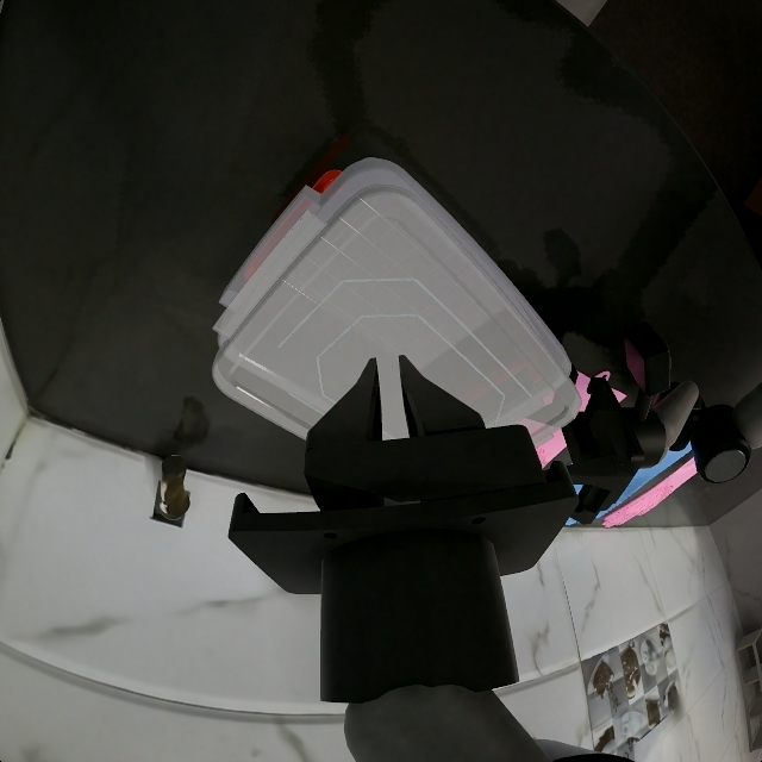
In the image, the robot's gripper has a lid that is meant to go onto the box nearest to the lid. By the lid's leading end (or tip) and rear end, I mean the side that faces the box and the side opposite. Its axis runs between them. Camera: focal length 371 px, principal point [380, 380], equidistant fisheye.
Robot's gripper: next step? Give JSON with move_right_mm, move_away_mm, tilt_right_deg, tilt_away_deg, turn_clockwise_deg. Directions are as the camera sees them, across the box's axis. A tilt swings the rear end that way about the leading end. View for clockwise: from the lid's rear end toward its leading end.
{"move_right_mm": 0.4, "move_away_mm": -11.5, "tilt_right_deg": -1, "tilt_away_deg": 4, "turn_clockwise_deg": -1}

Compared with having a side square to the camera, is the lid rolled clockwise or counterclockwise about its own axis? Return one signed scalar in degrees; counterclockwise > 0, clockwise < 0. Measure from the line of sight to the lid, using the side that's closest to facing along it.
34.0

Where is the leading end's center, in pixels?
[415, 387]

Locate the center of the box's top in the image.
[412, 362]

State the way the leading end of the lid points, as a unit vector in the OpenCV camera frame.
[-0.05, -0.67, 0.74]

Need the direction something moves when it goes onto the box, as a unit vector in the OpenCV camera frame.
[-0.05, -0.72, 0.70]

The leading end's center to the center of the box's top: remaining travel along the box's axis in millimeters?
9 mm

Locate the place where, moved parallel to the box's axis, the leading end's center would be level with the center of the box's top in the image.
[414, 376]

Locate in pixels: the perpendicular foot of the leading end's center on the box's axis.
[414, 373]
